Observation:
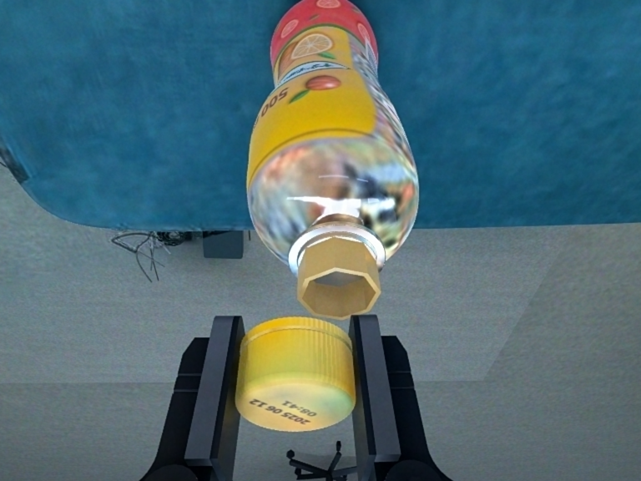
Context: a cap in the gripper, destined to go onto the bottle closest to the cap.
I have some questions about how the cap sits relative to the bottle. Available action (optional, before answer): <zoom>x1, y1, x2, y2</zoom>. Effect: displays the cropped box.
<zoom>200, 210, 450, 460</zoom>
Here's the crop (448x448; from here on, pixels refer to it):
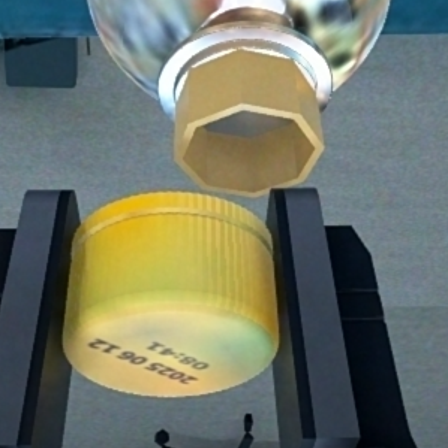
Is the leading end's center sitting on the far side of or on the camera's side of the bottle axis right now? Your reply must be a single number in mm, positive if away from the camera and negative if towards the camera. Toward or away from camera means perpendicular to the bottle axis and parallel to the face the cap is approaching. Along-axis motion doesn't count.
+1.9
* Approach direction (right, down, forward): [-0.01, -0.69, 0.72]
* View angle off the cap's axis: 58 deg
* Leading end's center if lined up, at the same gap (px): (253,241)
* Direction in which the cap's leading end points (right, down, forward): [-0.03, -0.69, 0.72]
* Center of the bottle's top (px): (248,154)
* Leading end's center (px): (173,249)
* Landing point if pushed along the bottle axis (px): (176,162)
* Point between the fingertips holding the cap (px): (172,256)
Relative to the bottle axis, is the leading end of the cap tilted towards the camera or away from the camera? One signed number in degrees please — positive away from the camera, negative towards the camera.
0
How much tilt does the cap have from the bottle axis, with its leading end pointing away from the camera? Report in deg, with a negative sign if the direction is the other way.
0
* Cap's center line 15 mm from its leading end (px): (171,344)
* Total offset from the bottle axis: 12.5 mm
